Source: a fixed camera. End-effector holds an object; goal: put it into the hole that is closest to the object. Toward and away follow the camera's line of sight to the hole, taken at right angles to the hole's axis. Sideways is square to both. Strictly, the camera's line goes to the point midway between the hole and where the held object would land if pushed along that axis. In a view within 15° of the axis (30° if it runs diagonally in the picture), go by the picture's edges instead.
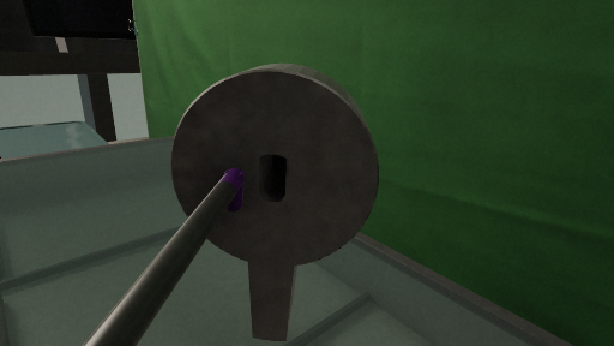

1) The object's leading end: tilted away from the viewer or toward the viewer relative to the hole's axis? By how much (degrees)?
0°
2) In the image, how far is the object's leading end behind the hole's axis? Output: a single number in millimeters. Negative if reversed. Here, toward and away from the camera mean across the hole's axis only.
5.0
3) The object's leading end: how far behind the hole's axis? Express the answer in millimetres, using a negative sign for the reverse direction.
5.0
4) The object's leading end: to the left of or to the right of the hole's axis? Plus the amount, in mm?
Left, 7.8 mm
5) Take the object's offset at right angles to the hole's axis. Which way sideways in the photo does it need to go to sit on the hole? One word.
right
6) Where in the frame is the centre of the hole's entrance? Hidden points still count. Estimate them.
(272, 178)
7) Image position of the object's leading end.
(236, 187)
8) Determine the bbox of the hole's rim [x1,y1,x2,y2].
[259, 154, 286, 202]
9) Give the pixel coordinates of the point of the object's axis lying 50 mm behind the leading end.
(145, 318)
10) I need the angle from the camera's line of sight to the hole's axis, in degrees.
24°
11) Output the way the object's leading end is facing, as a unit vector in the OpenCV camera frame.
[0.08, -0.35, 0.93]
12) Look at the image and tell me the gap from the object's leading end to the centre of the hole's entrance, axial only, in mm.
6.3 mm
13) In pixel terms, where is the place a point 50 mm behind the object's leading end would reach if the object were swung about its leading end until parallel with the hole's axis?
(146, 317)
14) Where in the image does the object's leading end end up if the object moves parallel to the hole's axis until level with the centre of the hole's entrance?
(241, 179)
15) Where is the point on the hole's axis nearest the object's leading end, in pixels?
(268, 186)
